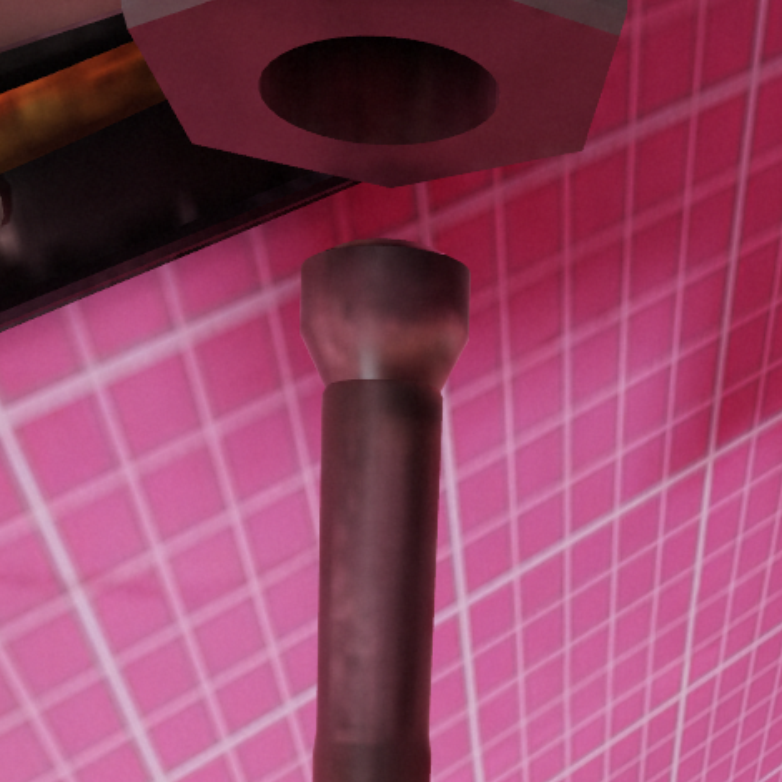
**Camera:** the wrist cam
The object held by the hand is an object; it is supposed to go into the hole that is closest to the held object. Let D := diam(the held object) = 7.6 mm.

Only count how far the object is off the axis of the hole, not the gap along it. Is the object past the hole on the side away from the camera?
Yes

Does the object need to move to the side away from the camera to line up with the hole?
No

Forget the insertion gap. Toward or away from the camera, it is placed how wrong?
Too far away from the camera
